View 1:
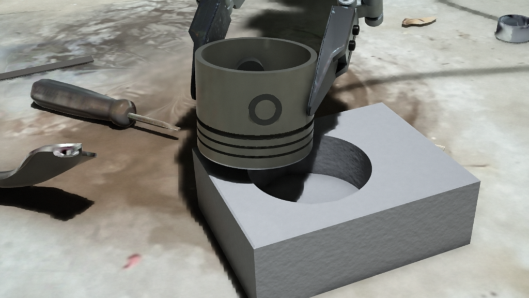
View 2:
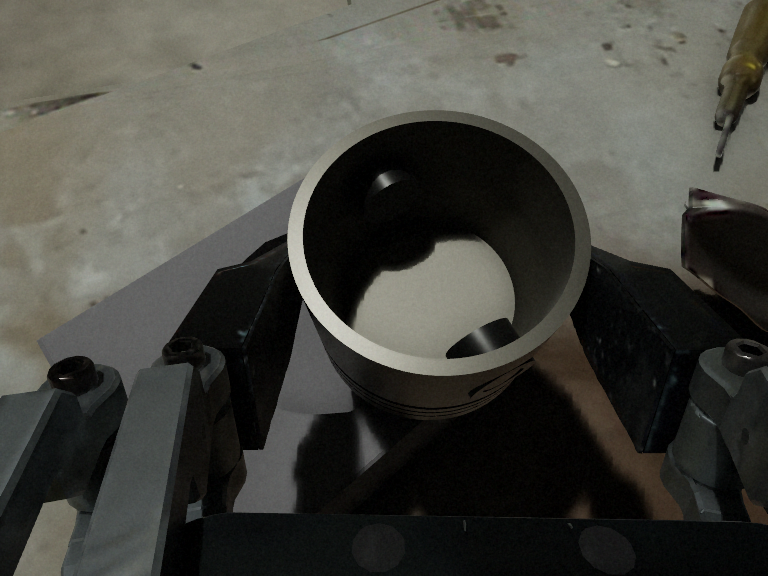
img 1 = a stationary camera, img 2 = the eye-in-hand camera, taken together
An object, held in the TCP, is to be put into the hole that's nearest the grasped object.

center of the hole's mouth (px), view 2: (322, 310)

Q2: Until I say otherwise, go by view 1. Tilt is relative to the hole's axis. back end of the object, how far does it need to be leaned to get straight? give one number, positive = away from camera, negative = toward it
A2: -6°
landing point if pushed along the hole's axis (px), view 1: (255, 153)
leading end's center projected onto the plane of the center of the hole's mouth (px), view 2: (424, 323)

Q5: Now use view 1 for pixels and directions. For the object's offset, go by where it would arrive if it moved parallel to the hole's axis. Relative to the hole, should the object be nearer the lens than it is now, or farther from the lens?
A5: Nearer
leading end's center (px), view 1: (255, 144)
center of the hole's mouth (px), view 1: (309, 165)
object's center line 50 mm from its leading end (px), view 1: (256, 53)
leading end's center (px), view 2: (425, 313)
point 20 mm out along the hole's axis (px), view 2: (314, 276)

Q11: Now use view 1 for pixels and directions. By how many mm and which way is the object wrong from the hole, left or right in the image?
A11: 28 mm left

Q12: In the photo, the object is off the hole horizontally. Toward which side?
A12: The left side
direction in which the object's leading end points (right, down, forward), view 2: [0.02, 0.40, 0.92]
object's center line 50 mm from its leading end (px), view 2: (437, 227)

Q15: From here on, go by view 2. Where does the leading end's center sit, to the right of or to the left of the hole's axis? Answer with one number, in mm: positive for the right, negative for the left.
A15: 31
